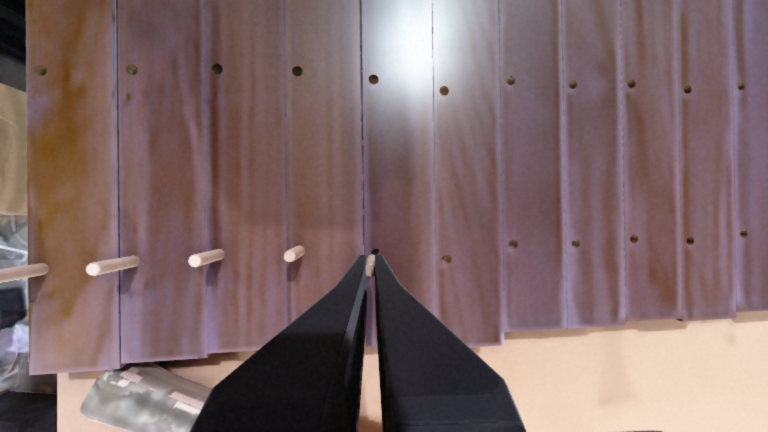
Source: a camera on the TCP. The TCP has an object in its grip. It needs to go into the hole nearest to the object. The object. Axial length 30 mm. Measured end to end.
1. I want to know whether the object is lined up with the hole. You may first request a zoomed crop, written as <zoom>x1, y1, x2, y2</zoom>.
<zoom>320, 220, 420, 320</zoom>
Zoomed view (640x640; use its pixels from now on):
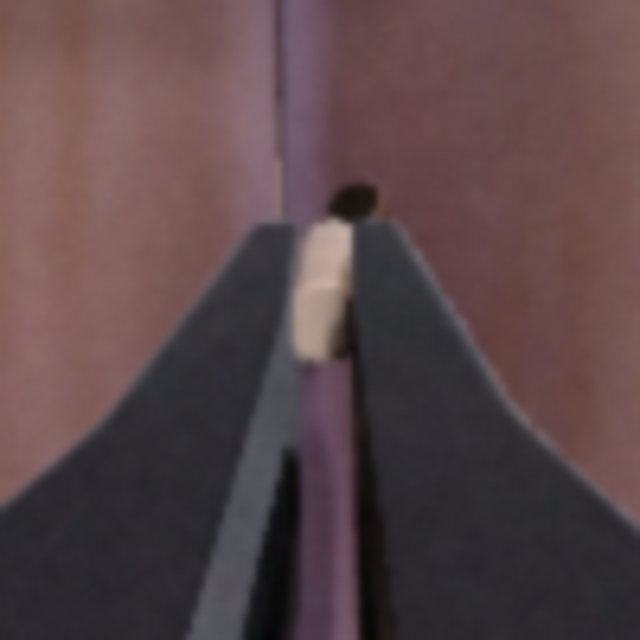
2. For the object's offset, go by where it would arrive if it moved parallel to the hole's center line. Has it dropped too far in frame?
Yes
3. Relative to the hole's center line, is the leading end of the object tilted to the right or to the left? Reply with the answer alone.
Right
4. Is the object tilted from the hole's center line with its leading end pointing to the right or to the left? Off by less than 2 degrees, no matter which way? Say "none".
Right
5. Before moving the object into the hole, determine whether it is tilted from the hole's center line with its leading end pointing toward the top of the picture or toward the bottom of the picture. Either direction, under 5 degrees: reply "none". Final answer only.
none
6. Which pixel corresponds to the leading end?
(332, 253)
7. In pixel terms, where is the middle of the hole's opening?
(359, 214)
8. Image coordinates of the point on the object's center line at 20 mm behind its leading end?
(326, 295)
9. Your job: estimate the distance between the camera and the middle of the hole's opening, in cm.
13.7 cm
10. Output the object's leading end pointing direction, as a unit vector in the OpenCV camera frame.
[-0.03, 0.02, 1.00]
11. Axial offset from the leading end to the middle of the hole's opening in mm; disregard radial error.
Hard to tell when looking along the axis: probably 0 to 10 mm. A look from the side would settle it.
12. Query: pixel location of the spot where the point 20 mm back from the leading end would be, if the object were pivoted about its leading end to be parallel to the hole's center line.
(347, 301)
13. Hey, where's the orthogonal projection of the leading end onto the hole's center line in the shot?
(361, 218)
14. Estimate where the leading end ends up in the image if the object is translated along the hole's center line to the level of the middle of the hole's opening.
(331, 248)
